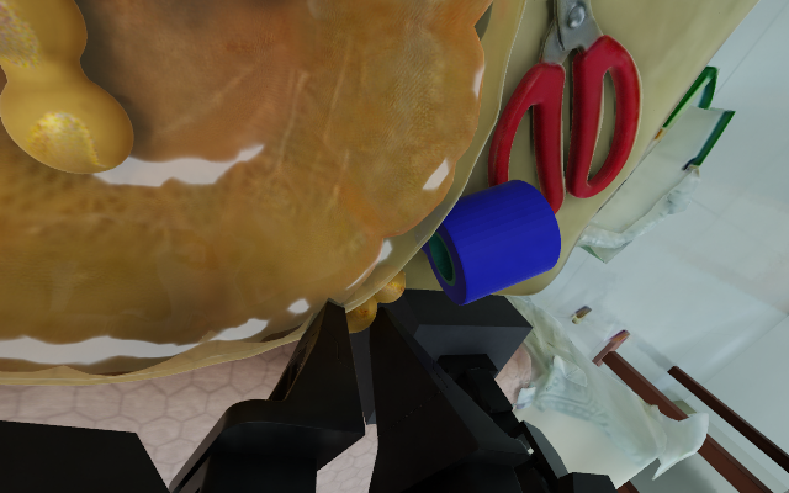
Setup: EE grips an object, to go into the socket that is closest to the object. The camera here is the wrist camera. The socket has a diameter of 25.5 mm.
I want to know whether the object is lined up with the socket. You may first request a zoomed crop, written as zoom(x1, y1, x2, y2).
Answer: zoom(360, 190, 490, 320)
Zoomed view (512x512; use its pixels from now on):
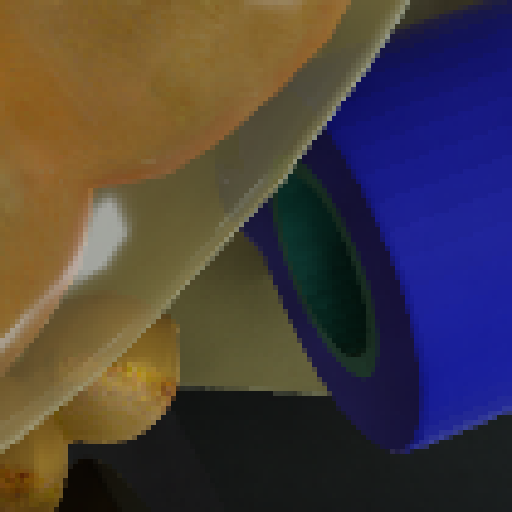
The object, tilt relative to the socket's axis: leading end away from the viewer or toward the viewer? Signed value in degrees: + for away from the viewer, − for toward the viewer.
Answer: -4
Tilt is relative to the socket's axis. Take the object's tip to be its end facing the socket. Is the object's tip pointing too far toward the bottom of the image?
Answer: No
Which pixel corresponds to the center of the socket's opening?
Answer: (320,265)
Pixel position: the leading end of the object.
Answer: (174,322)
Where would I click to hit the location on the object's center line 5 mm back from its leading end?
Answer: (140,343)
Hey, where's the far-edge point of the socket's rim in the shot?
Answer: (295,275)
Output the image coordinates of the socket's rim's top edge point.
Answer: (285,174)
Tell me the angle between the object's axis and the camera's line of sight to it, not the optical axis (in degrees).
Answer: 85
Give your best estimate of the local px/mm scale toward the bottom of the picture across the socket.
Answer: 7.7
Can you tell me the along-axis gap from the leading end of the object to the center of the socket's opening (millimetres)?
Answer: 21.3
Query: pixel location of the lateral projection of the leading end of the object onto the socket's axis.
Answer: (169,321)
